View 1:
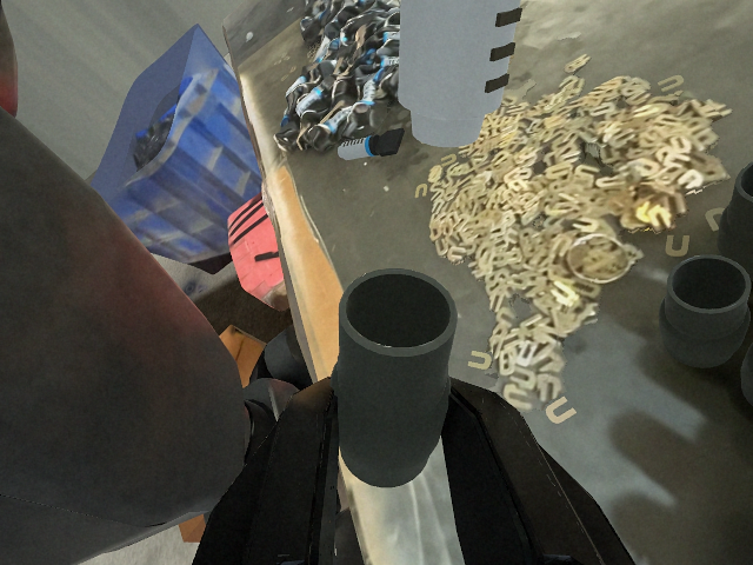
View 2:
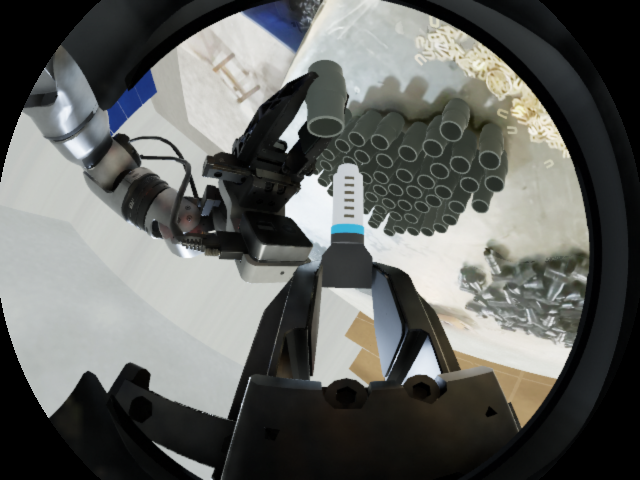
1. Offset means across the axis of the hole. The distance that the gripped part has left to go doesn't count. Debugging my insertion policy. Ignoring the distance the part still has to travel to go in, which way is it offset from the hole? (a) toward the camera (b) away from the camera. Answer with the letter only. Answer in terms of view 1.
b
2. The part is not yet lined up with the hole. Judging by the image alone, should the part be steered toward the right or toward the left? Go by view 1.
Toward the left
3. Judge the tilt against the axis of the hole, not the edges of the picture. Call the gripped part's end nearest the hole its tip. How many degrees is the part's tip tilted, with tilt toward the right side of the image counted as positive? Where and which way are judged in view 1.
2°
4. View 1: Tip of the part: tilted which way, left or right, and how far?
2° to the right
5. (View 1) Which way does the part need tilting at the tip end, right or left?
Left
